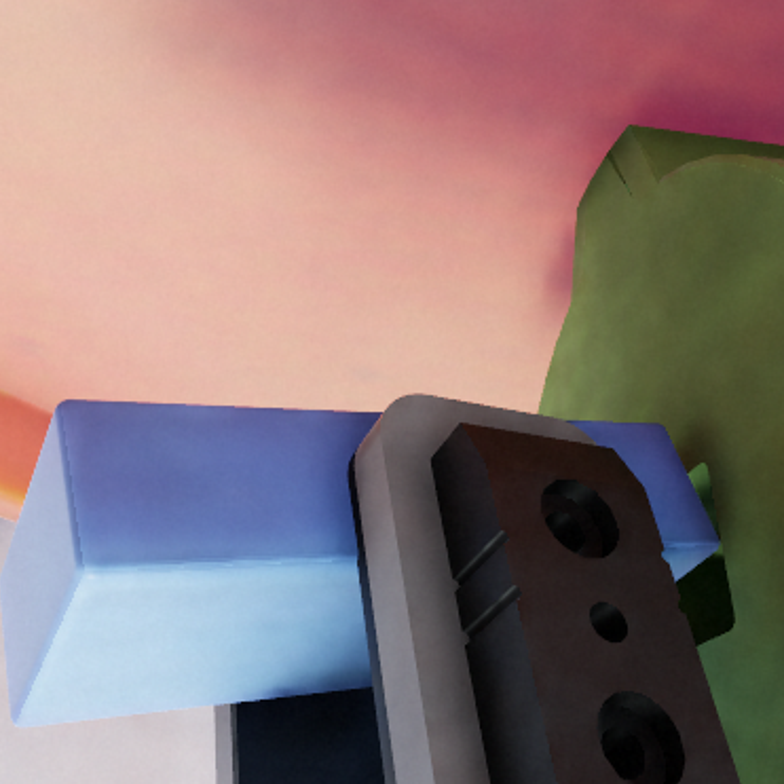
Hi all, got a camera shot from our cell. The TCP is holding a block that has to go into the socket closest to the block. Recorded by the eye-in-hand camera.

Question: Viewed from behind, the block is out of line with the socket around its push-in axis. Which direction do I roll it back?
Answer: Clockwise

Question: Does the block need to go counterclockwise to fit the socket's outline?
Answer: No

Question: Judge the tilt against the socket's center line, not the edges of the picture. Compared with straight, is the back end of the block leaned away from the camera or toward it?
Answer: Toward the camera

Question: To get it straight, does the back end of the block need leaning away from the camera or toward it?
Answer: Away from the camera

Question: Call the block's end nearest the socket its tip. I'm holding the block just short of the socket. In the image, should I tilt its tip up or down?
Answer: Down

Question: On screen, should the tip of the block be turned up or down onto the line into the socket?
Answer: down

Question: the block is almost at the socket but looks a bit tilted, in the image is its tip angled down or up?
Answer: its tip is angled up.

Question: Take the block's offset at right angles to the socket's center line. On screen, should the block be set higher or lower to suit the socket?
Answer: lower
